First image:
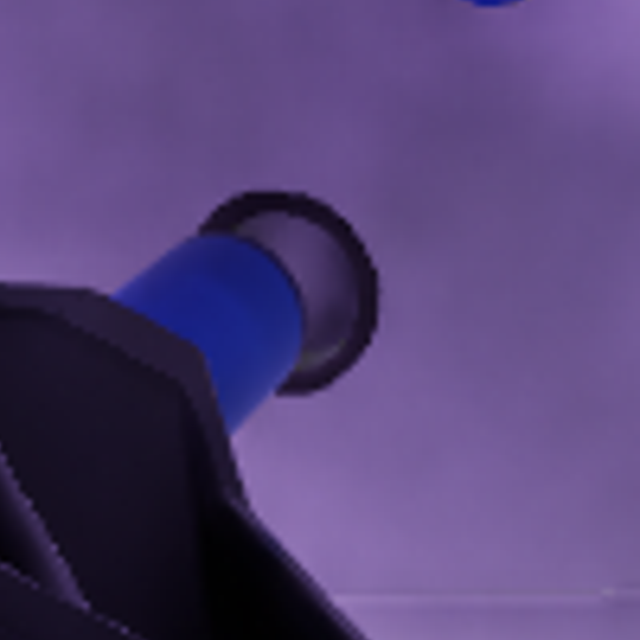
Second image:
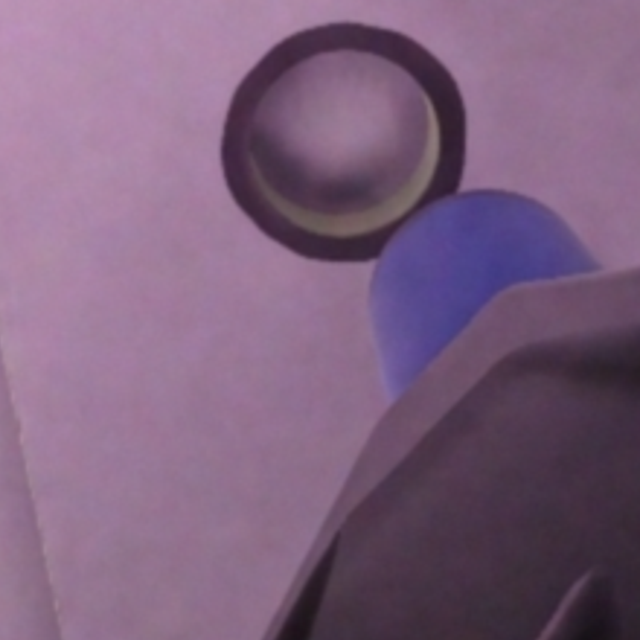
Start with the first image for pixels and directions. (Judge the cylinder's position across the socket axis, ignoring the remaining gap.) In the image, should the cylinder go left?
Yes
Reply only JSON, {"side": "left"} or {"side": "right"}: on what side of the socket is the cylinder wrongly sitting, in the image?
{"side": "right"}
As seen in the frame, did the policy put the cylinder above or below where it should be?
Above
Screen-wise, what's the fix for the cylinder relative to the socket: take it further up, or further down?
Take it further down on the screen.
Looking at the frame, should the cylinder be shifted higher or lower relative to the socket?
Lower
